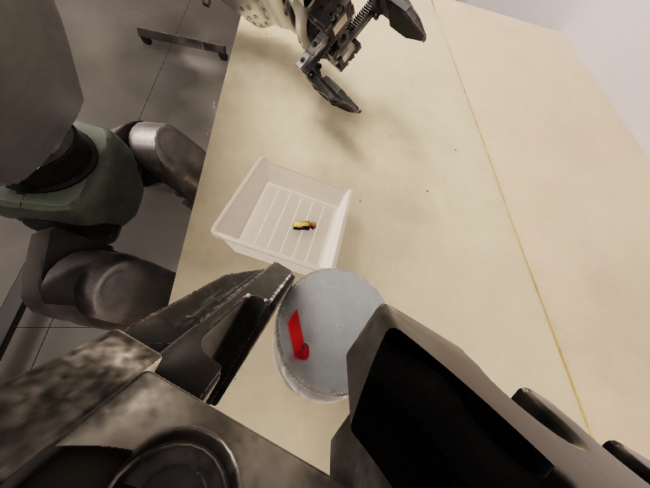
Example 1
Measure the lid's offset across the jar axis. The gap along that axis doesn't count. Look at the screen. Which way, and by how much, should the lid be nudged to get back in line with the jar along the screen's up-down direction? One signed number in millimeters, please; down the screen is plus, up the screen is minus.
+8 mm

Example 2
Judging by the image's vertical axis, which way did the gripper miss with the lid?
Up

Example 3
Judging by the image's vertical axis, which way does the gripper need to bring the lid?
Down
